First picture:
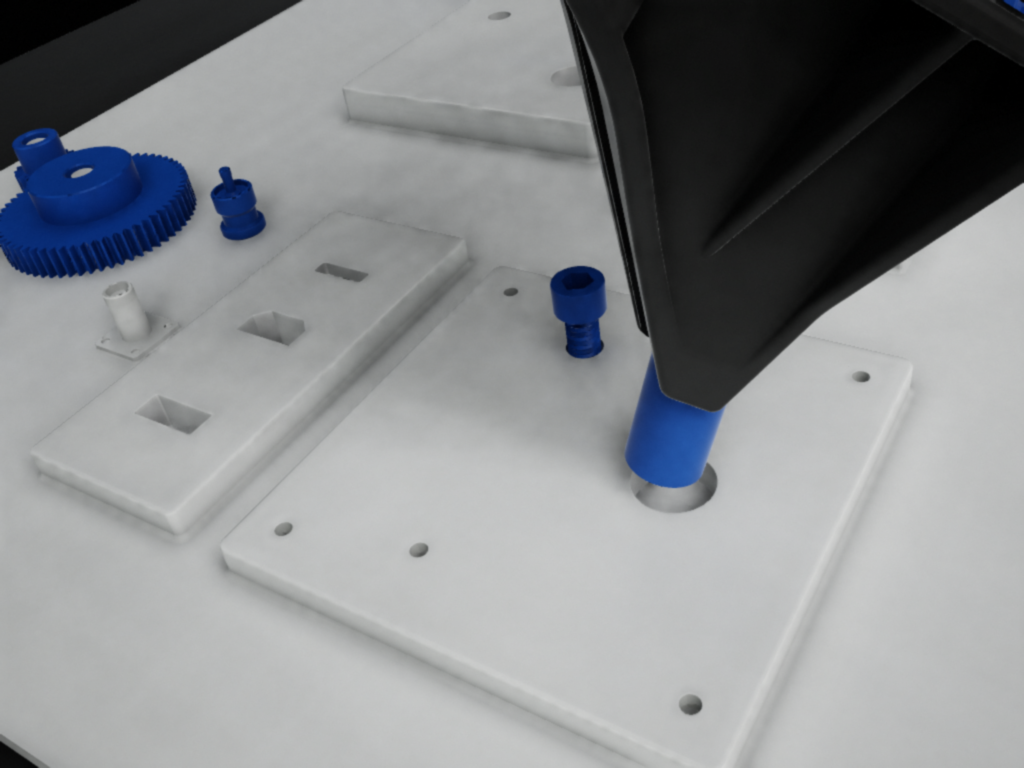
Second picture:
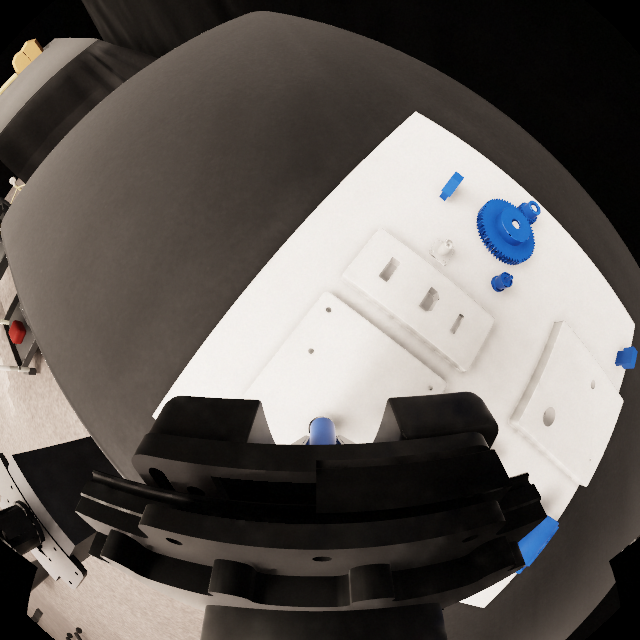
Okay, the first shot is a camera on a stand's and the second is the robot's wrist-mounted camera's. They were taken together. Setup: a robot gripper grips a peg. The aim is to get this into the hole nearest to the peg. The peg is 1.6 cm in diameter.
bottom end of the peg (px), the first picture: [663, 460]
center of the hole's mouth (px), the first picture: [673, 480]
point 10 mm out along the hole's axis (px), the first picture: [672, 444]
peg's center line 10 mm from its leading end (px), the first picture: [675, 423]
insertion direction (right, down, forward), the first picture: [0.13, 0.76, 0.63]
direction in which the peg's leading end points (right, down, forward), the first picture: [-0.13, 0.77, 0.62]
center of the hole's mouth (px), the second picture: [321, 428]
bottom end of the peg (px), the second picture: [322, 427]
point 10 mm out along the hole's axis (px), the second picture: [321, 432]
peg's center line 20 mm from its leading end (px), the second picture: [322, 443]
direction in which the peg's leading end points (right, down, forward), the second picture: [0.00, -0.10, 0.99]
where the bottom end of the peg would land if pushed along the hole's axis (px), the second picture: [322, 426]
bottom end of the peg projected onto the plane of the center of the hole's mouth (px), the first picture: [664, 479]
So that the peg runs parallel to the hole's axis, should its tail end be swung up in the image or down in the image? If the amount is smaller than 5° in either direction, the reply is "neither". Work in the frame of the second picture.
up
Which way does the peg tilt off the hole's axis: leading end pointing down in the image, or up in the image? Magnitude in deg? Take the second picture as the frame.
up, 15°
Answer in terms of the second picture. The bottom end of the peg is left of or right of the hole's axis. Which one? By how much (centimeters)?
right, 0.06 cm
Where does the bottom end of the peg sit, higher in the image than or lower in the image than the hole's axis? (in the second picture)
higher
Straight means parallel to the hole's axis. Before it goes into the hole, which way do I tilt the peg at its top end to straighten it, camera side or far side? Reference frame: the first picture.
Camera side
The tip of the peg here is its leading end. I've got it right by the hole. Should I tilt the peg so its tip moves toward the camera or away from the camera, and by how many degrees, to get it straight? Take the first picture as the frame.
Tip away from the camera, 2°
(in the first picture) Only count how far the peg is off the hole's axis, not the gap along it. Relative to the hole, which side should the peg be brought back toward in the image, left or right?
Right
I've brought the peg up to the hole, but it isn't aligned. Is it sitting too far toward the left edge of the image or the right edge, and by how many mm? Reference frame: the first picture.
The left edge, 1.8 mm
